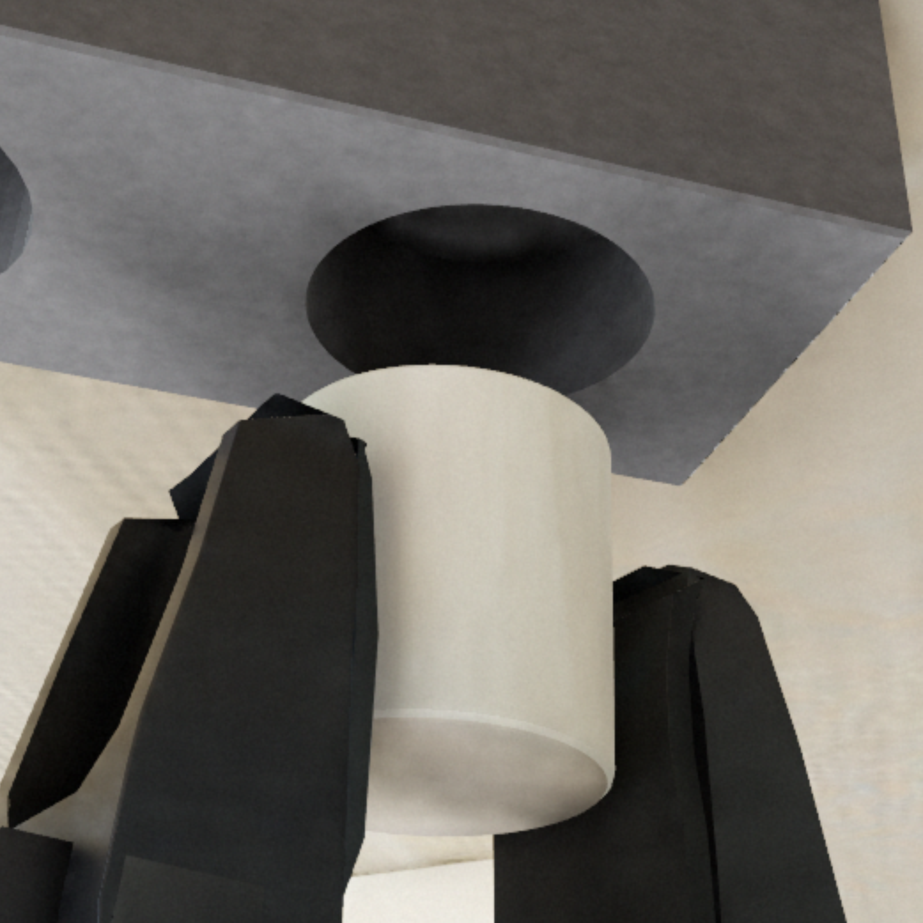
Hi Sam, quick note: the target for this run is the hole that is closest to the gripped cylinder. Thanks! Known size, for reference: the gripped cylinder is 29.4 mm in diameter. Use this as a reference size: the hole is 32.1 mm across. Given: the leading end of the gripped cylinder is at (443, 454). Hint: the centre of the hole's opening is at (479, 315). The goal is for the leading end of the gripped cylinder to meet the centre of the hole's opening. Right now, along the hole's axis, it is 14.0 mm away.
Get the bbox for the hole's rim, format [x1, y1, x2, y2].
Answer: [305, 204, 654, 405]

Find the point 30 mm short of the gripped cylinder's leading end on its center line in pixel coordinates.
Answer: (427, 784)

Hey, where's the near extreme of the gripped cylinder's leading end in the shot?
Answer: (445, 361)

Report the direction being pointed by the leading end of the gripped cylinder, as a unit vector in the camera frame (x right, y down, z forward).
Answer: [0.05, -0.85, 0.52]

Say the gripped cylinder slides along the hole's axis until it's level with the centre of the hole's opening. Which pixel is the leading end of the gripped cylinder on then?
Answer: (449, 323)

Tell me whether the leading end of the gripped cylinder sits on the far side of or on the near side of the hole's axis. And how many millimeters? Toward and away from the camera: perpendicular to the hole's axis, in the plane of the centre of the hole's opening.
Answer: Far side, 1.5 mm

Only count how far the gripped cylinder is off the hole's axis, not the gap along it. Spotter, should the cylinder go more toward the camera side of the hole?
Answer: Yes

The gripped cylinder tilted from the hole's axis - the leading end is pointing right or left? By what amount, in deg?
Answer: 0 deg
